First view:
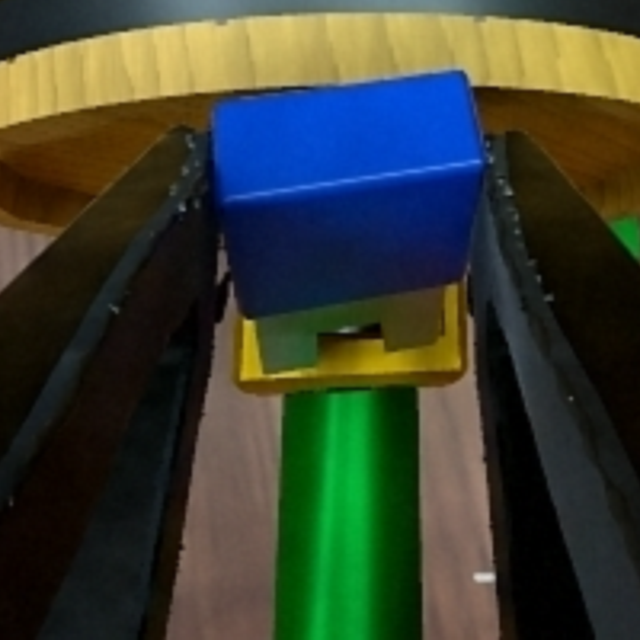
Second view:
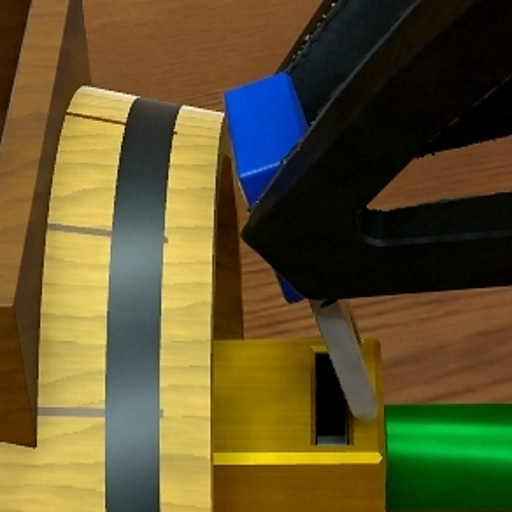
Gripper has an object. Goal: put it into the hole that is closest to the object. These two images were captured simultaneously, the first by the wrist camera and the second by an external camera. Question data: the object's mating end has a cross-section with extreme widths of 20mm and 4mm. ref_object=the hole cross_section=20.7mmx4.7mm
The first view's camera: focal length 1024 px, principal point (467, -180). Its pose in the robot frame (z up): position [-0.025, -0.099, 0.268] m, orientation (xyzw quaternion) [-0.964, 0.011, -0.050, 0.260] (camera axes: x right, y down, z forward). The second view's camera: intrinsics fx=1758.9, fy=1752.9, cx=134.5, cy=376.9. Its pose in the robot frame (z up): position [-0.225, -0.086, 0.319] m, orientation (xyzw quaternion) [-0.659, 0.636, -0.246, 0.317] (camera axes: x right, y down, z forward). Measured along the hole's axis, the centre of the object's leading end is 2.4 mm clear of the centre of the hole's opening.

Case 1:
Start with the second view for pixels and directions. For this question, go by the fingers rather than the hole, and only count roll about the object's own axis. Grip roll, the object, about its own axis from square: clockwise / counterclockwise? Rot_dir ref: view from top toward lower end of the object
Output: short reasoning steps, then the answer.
Across its lower end, its midline runs from (351, 385) to (370, 379)
Square in the fingers, that would run from (351, 384) to (370, 381)
So it's rolled about 10° counterclockwise
Answer: Counterclockwise
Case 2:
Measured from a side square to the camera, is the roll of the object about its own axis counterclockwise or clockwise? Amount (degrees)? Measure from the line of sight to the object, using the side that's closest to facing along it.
5° clockwise
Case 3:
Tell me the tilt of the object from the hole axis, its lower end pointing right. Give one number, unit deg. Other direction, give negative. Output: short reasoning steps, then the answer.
Lower end at (360, 382)
50 mm back along its center line: (264, 125)
If it were straight, that would be at (363, 112)
The difference has a component of 99.7 px left
At about 7.44 px/mm, that's 99.7 / 7.44 = 13.4 mm
Its top leans asin(13.4 / 50) = 16° that way, so its lower end points right
Answer: 16
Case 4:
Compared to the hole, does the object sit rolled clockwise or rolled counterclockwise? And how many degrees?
7° counterclockwise
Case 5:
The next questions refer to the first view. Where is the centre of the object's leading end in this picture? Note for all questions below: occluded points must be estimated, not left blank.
(350, 351)
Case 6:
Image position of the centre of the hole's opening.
(352, 310)
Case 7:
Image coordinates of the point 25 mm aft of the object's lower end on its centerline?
(349, 261)
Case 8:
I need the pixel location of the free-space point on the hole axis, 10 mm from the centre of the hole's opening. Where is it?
(351, 302)
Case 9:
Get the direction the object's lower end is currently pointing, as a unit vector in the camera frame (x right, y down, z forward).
[-0.08, 0.72, 0.69]
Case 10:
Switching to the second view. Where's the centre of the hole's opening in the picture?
(331, 393)
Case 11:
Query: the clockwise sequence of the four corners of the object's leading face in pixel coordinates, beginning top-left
(342, 346), (360, 340), (379, 421), (360, 426)
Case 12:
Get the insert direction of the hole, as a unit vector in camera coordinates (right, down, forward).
[0.08, 0.73, 0.68]
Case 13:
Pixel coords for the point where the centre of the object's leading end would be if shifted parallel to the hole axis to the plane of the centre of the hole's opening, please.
(360, 394)
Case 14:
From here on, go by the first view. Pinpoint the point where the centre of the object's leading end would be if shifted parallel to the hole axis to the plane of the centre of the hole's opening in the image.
(350, 352)
